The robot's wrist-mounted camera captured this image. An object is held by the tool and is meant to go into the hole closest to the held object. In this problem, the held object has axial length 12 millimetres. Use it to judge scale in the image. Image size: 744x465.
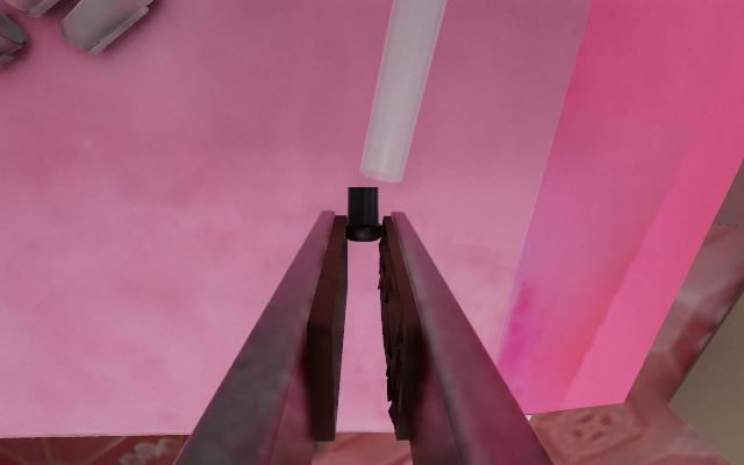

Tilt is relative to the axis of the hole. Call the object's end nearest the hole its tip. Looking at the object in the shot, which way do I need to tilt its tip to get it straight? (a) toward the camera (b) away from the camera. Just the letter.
a
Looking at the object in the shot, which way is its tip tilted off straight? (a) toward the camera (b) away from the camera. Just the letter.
b
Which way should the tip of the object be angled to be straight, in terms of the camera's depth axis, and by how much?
Toward the camera, 14°
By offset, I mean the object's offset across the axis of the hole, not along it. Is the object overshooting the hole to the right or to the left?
left
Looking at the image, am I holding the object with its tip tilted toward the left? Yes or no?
Yes
